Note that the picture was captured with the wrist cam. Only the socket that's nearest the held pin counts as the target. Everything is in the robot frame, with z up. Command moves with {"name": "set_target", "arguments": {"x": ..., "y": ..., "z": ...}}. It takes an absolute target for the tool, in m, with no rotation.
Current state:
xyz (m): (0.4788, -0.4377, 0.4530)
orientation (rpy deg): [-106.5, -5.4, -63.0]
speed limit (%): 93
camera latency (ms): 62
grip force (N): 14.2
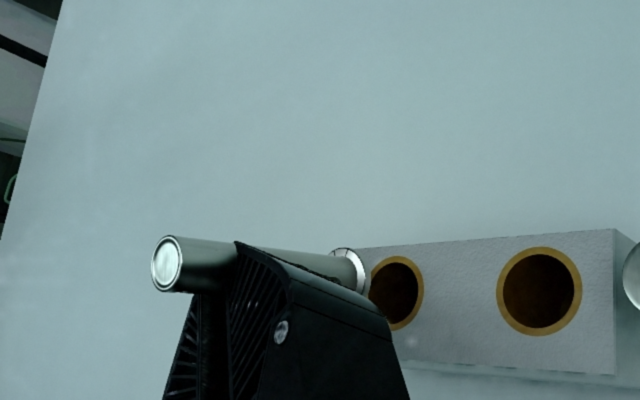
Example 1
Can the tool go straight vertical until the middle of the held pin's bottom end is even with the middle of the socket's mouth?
{"name": "set_target", "arguments": {"x": 0.4788, "y": -0.4377, "z": 0.4300}}
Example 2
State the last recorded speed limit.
93%
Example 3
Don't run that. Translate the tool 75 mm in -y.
{"name": "set_target", "arguments": {"x": 0.4788, "y": -0.5127, "z": 0.4530}}
